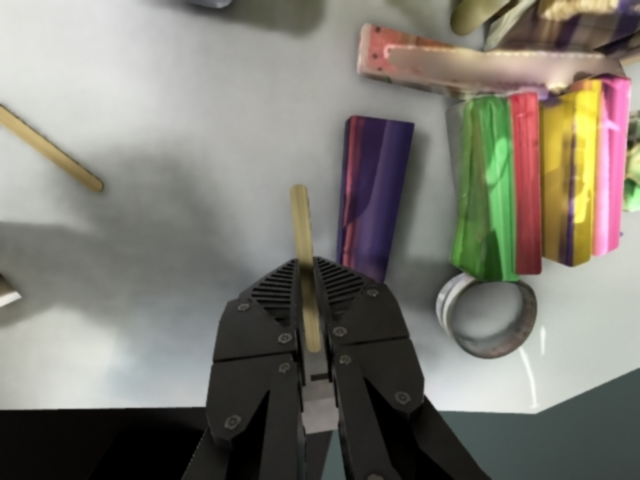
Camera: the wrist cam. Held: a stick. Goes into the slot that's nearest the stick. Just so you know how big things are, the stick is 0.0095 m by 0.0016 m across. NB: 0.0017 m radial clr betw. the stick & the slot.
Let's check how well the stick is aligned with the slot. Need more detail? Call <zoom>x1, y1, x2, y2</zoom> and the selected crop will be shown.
<zoom>260, 290, 370, 400</zoom>
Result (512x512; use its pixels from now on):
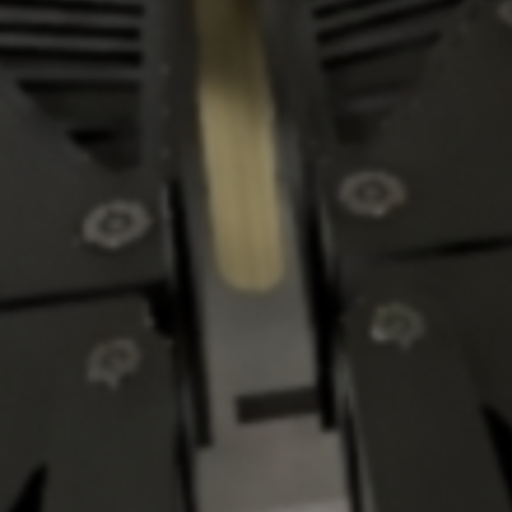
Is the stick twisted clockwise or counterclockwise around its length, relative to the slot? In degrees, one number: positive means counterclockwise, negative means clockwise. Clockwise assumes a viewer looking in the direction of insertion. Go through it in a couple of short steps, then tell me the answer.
Across its leading end, its midline runs from (228, 284) to (278, 287)
Matched to the slot, that would run from (228, 289) to (278, 283)
So it's rolled about 14° clockwise
So: -14
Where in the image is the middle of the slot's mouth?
(277, 404)
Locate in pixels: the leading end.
(253, 286)
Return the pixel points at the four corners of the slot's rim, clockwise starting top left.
(233, 396), (318, 384), (322, 412), (235, 425)
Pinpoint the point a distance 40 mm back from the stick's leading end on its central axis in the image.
(229, 44)
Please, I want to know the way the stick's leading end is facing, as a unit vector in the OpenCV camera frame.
[0.07, 0.95, 0.31]
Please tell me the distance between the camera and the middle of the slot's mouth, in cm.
19.2 cm
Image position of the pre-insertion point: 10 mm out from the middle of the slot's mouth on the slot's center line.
(271, 351)
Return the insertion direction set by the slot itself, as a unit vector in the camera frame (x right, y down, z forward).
[0.09, 0.95, 0.30]
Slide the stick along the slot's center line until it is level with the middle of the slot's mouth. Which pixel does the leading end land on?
(267, 404)
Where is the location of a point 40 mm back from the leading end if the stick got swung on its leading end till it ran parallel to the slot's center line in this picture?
(224, 42)
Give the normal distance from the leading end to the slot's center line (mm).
1.6 mm
